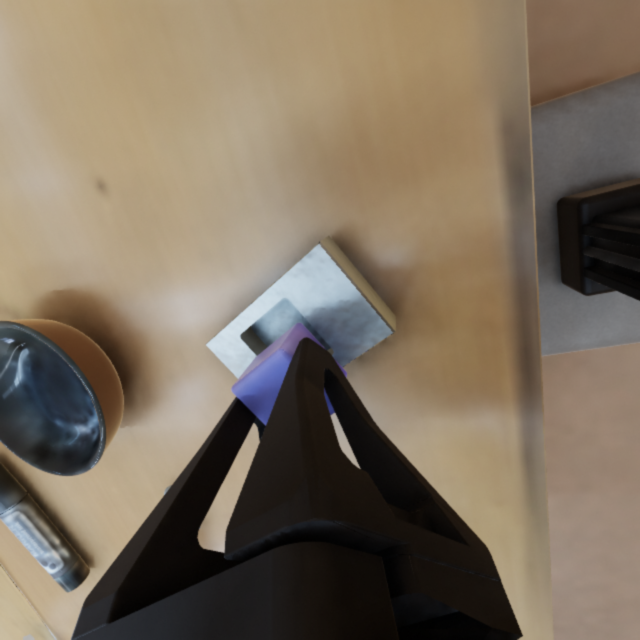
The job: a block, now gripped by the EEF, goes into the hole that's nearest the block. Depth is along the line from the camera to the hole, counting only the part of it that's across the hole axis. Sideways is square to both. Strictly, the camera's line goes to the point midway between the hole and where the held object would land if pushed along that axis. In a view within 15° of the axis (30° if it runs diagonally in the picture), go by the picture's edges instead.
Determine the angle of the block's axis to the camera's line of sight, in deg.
32 deg

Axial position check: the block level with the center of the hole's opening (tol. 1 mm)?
No

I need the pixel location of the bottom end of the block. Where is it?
(300, 365)

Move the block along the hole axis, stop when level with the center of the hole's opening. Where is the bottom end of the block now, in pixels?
(302, 361)

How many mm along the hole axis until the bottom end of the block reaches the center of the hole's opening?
3.7 mm

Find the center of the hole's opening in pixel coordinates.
(285, 344)

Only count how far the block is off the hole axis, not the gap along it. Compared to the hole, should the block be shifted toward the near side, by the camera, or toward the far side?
Toward the near side, 2.6 mm.

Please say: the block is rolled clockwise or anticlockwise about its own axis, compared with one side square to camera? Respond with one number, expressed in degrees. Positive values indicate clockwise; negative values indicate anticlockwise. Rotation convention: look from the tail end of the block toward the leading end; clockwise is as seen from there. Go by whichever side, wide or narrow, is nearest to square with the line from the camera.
+23

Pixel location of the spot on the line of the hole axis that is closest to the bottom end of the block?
(283, 348)
